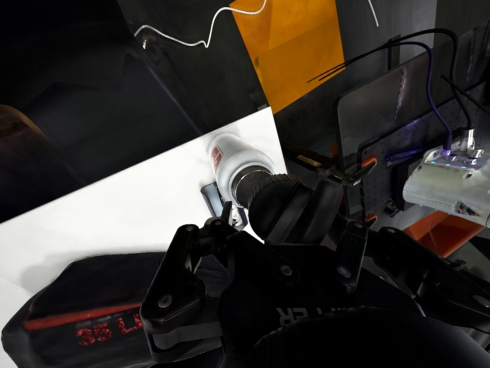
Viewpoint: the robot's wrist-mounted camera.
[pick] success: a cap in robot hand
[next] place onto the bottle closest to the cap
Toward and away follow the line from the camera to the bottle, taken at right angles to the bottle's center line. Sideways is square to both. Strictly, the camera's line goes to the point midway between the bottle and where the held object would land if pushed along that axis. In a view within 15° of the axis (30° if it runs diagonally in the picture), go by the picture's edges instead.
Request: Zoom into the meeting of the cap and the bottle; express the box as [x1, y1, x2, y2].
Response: [200, 150, 350, 300]
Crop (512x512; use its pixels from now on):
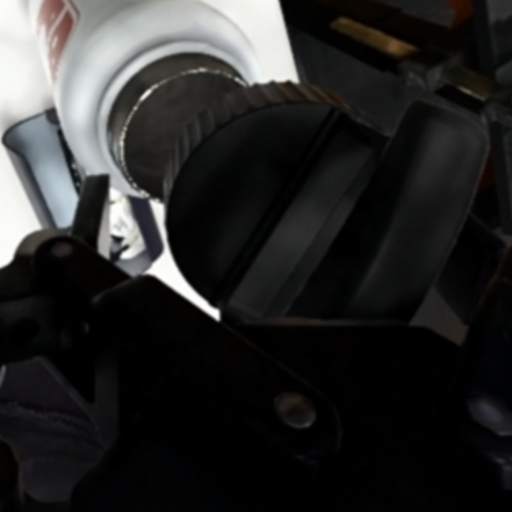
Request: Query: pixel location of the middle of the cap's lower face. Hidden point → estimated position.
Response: (273, 185)
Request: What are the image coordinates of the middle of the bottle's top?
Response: (194, 141)
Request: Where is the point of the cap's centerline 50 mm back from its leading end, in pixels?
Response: (321, 284)
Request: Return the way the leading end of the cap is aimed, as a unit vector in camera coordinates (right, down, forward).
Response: [0.00, -0.32, 0.95]
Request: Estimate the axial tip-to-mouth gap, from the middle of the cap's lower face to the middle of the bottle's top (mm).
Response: 40 mm
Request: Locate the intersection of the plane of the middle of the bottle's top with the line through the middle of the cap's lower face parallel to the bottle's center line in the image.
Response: (224, 130)
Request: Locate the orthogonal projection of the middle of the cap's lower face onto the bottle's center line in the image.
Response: (237, 199)
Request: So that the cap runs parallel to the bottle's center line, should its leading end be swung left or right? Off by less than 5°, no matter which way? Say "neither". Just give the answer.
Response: Left
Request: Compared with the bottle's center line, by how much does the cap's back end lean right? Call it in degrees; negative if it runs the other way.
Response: -9
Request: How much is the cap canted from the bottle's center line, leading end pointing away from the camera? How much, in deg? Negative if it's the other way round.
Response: +14
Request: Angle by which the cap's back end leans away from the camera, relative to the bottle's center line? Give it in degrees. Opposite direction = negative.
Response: -14
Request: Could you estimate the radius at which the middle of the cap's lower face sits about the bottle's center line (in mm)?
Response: 12 mm
